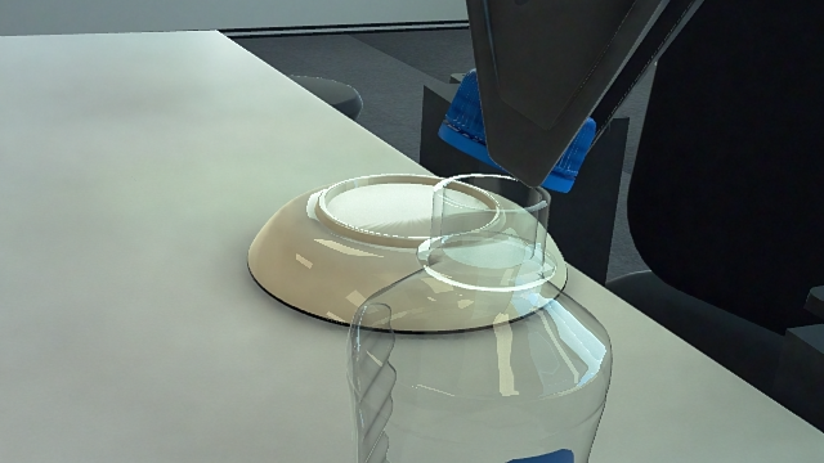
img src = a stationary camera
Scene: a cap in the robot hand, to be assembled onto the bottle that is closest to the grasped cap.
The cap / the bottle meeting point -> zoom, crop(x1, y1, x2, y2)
crop(390, 80, 630, 320)
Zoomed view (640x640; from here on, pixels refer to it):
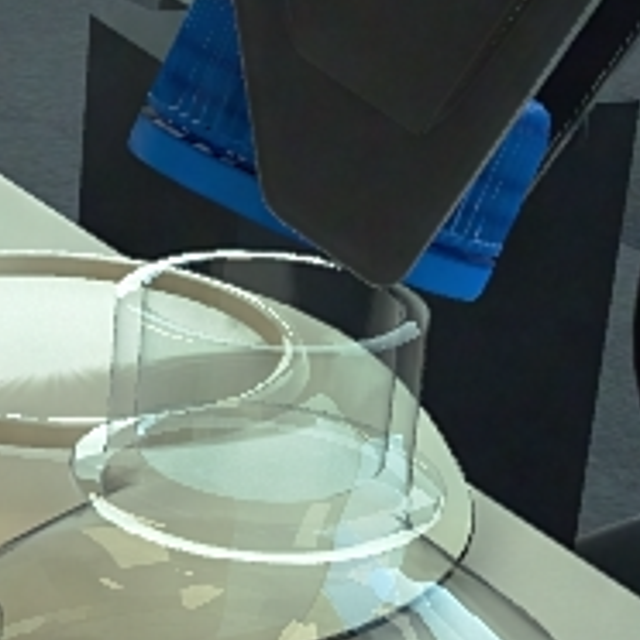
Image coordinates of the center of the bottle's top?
(272, 298)
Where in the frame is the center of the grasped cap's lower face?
(301, 219)
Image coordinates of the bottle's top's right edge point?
(431, 312)
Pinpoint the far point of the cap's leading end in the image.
(292, 196)
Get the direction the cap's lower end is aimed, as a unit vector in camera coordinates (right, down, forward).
[-0.39, 0.90, 0.21]
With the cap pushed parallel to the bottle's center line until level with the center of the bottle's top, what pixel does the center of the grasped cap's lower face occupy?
(294, 301)
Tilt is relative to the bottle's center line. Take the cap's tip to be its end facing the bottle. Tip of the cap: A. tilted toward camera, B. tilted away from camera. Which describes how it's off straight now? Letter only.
A
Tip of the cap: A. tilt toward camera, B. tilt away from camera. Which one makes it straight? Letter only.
B
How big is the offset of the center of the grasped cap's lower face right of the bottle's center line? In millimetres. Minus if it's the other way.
1.8
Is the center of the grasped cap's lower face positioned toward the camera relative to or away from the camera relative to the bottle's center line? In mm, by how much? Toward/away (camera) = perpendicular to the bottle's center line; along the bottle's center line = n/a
Toward, 0.3 mm
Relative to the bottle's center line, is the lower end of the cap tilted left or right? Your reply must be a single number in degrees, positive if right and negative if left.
-18.9
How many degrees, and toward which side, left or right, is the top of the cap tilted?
18.9 degrees, right
